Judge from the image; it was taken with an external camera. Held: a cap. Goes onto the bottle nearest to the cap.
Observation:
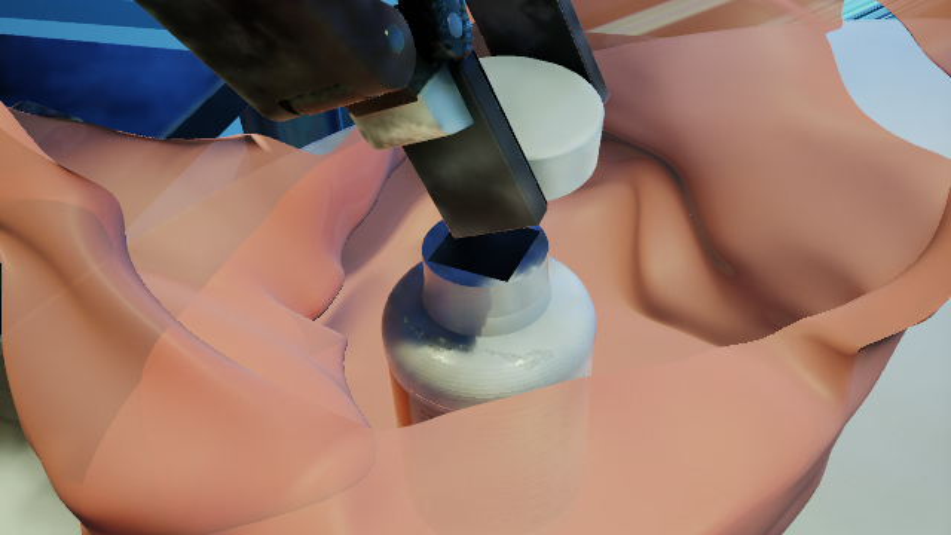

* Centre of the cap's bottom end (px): (509, 148)
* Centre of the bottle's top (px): (484, 245)
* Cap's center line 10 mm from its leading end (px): (512, 110)
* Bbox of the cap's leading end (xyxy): [422, 99, 597, 204]
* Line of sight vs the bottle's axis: 52°
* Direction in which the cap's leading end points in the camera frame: [-0.03, 0.72, 0.69]
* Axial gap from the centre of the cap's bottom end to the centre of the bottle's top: 2.8 cm
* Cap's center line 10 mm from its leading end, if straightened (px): (508, 109)
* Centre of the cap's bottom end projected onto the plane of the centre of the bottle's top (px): (511, 245)
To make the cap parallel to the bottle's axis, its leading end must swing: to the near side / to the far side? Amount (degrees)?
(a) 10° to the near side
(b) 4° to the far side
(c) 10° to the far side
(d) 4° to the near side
d
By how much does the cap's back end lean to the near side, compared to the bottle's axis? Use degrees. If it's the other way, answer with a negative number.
4
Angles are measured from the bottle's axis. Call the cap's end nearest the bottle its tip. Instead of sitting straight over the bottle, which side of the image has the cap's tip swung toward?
Left
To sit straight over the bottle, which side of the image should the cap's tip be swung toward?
Right
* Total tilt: 6°
